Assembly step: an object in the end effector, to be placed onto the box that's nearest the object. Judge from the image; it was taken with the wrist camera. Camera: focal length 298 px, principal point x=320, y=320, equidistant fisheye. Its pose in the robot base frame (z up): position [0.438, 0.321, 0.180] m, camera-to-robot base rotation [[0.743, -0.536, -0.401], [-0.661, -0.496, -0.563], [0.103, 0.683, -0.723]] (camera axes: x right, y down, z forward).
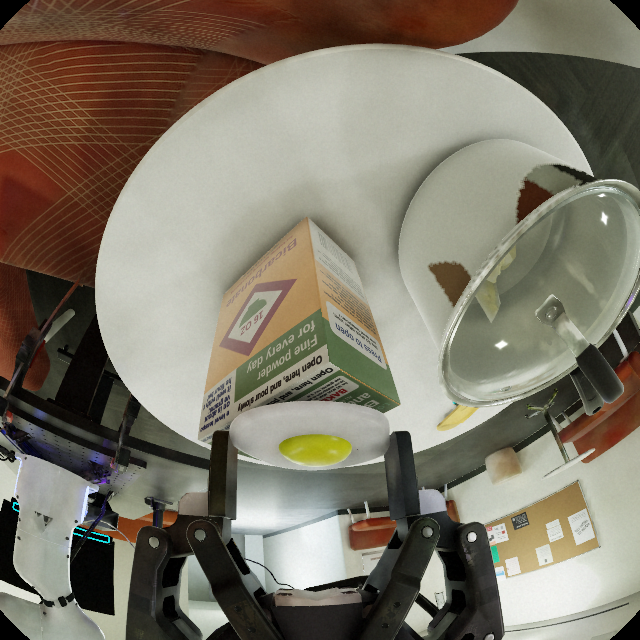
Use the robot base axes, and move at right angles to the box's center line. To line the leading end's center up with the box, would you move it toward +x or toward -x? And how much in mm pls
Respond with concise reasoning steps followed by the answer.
Move to the right ≈ -10.2 mm, along [0.74, -0.68, 0.00]
Move further from the camera ≈ 4.9 mm, along [-0.68, -0.74, 0.00]
x: -10.2 × 0.74 + 4.9 × -0.68 = -10.9 mm
Answer: 10.9 mm -x
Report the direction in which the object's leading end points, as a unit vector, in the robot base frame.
[0.05, -0.06, -1.00]
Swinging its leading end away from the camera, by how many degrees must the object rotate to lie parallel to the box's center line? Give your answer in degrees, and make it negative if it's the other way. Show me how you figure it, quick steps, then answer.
If it were straight, the object would be seen about 66° from end-on
It's seen about 66° from end-on
Its back end leans 66 - 66 = 0°
Answer: 0
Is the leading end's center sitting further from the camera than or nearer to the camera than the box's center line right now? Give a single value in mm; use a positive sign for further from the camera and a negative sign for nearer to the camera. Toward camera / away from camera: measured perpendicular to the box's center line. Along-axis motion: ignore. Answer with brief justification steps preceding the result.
Leading end at x=314, y=438, box at x=290, y=429
Gap along the axis ≈ 8.0 mm
Pushed straight on, it lands at x=312, y=422
Its miss has a component of 4.6 px nearer to the camera
Scale that way ≈ 0.96 px/mm
Offset = 4.6 / 0.96 = 4.8 mm
Answer: -4.8
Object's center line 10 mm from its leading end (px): x=315, y=459
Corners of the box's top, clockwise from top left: x=195, y=441, x=330, y=360, x=401, y=405, x=269, y=464
